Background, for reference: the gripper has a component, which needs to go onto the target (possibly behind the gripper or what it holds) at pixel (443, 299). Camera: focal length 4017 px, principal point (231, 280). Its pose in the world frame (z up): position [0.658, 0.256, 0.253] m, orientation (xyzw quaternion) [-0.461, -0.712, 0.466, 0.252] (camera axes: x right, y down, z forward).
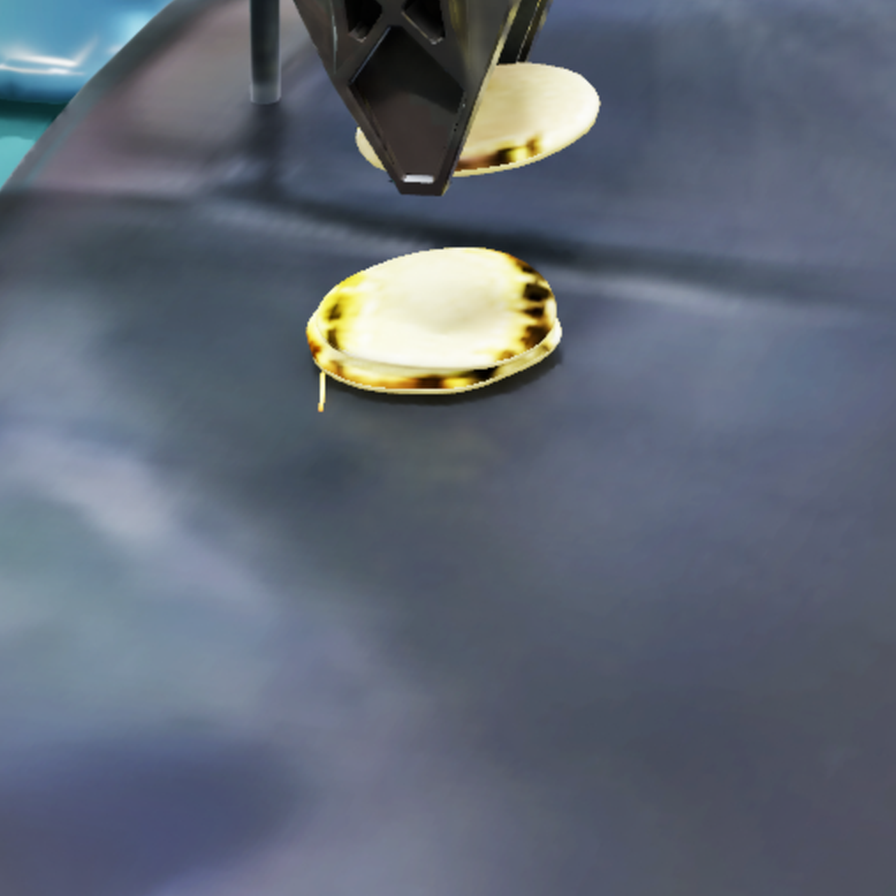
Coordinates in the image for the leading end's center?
(479, 131)
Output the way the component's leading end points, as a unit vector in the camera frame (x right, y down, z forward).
[0.19, 0.89, 0.41]
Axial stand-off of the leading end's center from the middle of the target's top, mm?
25.5 mm
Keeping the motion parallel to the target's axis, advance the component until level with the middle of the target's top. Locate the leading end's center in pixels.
(487, 301)
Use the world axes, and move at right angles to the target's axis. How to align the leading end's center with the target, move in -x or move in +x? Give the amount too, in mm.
+x, 1.4 mm
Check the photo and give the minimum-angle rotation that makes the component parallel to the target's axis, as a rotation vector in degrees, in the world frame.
[-7, -2, 0]
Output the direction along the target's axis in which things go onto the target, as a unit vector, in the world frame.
[0.00, 0.00, -1.00]
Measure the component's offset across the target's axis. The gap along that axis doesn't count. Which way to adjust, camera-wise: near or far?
Far.
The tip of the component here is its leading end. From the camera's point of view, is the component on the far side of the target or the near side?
The near side
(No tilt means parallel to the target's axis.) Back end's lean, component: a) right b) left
b
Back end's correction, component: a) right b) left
a
